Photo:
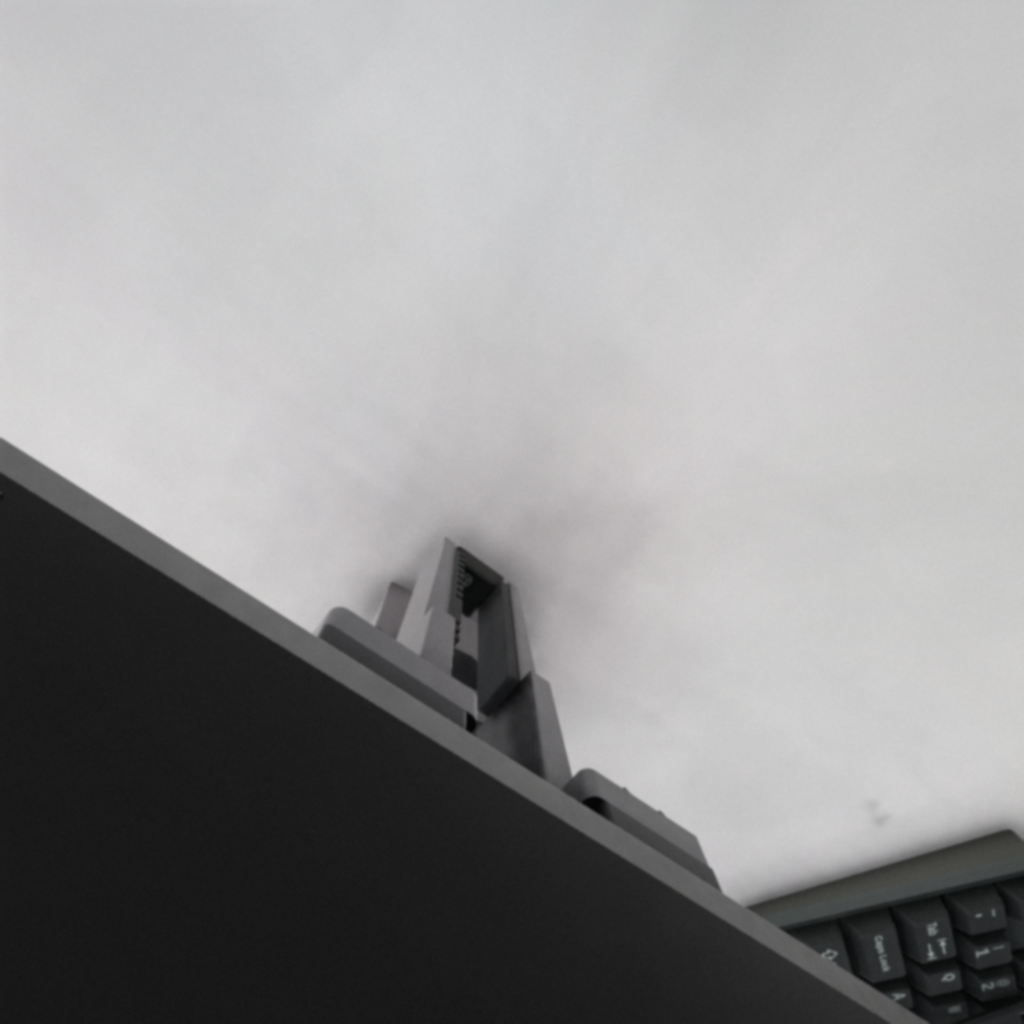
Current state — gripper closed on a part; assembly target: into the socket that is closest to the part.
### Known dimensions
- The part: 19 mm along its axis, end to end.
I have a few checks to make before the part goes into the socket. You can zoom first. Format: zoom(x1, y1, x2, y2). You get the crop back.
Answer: zoom(330, 520, 570, 760)
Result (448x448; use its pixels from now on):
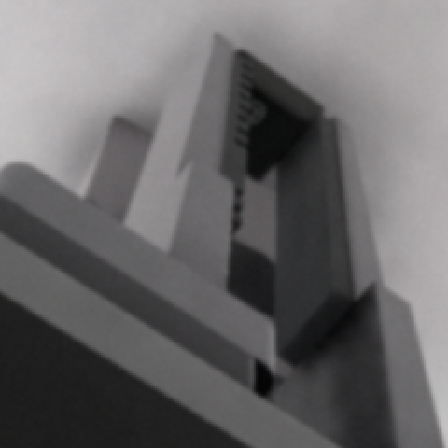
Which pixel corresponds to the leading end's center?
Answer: (216, 159)
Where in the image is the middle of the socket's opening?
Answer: (243, 272)
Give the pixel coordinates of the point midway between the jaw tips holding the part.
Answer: (261, 110)
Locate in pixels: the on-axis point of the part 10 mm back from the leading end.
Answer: (252, 118)
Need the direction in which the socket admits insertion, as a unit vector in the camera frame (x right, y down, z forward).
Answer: [-0.50, 0.83, 0.26]
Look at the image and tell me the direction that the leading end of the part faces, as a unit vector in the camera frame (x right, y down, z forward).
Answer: [-0.63, 0.73, 0.28]
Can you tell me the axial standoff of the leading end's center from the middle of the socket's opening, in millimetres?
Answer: 10.1
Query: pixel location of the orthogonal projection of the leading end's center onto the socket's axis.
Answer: (273, 224)
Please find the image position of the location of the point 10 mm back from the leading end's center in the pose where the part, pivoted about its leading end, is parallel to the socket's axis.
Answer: (244, 111)
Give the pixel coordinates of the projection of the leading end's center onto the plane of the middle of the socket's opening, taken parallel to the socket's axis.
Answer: (188, 206)
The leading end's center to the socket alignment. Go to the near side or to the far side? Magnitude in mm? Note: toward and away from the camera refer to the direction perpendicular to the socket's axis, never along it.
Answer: 9.3 mm to the near side
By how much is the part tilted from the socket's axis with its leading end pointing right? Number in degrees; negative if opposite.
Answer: -9.5
